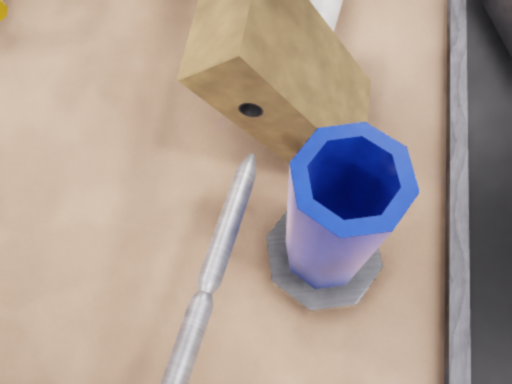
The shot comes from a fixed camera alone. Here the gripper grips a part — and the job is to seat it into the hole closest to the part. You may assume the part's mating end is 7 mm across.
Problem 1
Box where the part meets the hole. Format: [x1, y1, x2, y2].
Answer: [140, 60, 340, 260]
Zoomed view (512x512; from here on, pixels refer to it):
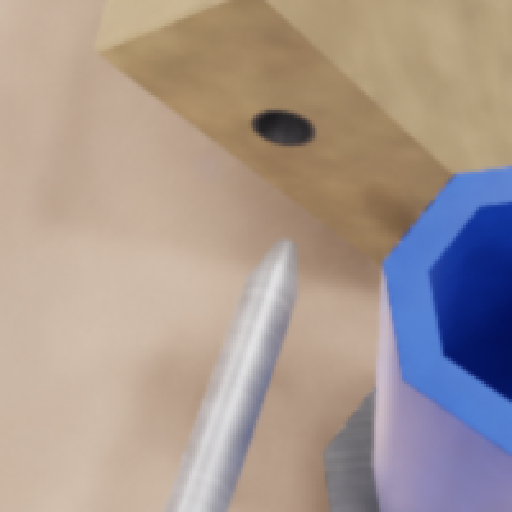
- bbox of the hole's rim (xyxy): [256, 112, 311, 143]
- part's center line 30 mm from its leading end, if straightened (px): [246, 465]
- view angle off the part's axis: 59.4°
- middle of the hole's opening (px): [283, 128]
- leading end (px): [286, 243]
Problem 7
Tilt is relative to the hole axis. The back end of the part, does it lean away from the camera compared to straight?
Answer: No
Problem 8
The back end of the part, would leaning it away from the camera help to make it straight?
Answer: Yes
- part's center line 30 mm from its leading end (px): [216, 450]
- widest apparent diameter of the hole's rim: 55 px
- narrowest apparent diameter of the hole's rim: 29 px
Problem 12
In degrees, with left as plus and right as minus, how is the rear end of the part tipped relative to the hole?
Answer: +7.2°
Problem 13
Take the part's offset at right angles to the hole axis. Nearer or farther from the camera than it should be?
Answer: nearer
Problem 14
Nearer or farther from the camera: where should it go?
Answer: farther
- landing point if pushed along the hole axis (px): [308, 129]
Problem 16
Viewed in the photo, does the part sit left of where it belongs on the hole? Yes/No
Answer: No
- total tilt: 9.0°
